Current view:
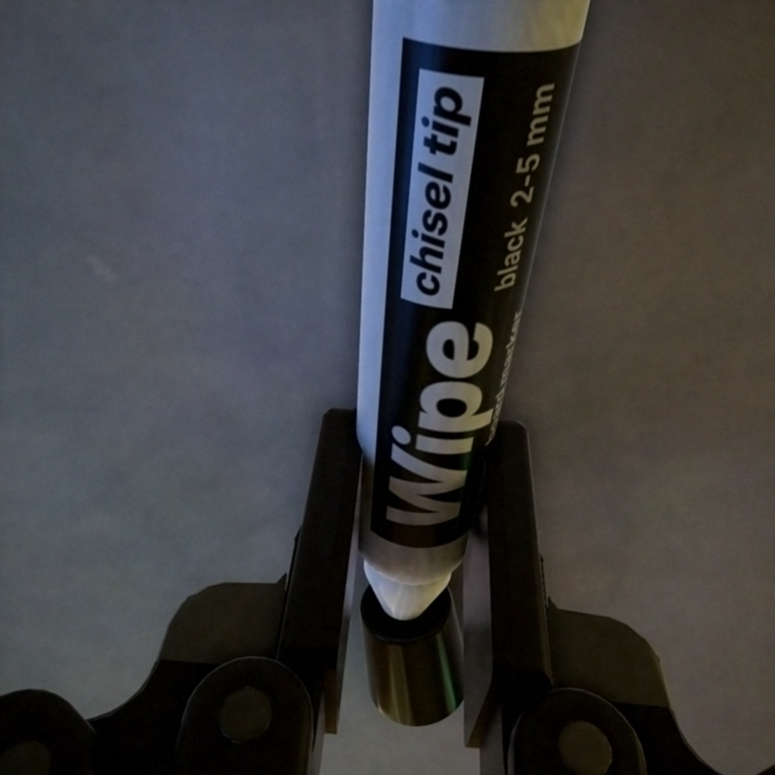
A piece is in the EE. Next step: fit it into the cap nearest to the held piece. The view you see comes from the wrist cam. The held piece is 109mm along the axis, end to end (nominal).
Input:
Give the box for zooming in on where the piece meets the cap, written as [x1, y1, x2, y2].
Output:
[220, 370, 540, 690]
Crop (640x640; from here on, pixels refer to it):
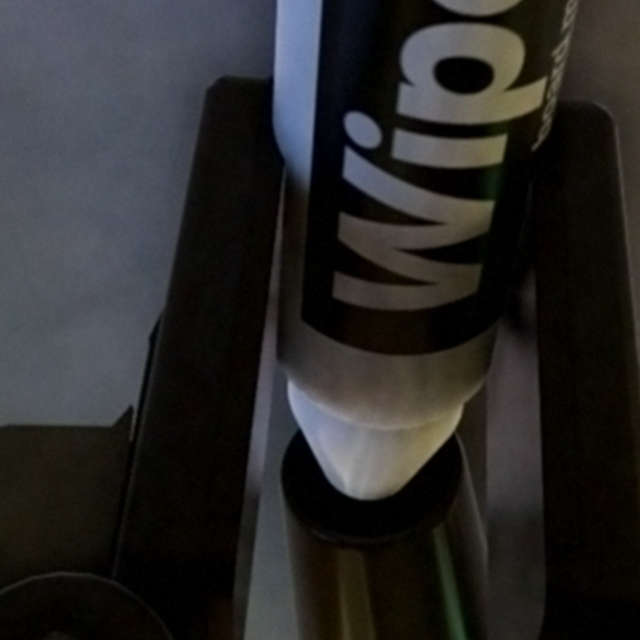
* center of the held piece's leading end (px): (367, 458)
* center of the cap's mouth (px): (371, 464)
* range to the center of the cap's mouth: 12.5 cm
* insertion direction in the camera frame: [0.13, 0.83, 0.55]
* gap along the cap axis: 1.8 mm
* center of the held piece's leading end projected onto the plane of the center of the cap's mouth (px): (369, 471)
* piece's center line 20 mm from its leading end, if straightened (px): (338, 291)
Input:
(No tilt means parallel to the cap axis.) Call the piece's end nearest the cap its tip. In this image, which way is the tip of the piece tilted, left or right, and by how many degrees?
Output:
Left, 10 degrees
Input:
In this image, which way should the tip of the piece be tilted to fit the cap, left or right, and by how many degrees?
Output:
Right, 10 degrees
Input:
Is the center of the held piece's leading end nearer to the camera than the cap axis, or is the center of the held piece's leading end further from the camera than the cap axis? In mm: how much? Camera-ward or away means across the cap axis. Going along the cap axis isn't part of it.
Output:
0.7 mm nearer
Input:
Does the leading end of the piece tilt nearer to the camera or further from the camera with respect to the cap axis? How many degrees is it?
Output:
7° further
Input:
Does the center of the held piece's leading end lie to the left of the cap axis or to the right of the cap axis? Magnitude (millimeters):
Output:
0.3 mm left
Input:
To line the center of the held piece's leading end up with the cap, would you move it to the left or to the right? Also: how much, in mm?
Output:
0.3 mm right
